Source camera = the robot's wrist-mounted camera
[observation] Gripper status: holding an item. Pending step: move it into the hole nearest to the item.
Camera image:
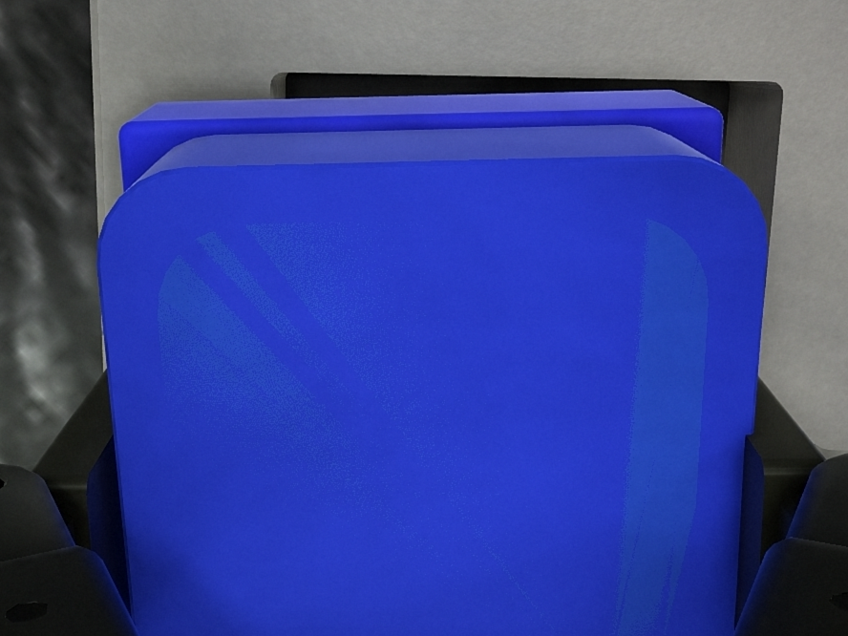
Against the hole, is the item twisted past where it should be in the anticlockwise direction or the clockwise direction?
anticlockwise

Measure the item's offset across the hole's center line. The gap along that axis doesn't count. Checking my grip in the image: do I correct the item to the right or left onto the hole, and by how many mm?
Right, 13.2 mm

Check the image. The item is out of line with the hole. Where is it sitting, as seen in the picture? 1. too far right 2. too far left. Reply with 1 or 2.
2

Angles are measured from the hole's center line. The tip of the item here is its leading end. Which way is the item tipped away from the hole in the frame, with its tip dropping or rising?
rising

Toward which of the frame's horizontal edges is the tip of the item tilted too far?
Toward the top edge

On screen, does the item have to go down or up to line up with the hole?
Up

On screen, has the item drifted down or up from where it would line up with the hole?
Down

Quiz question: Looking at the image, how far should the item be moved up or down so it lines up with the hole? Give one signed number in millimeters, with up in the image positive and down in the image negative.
+1.0 mm
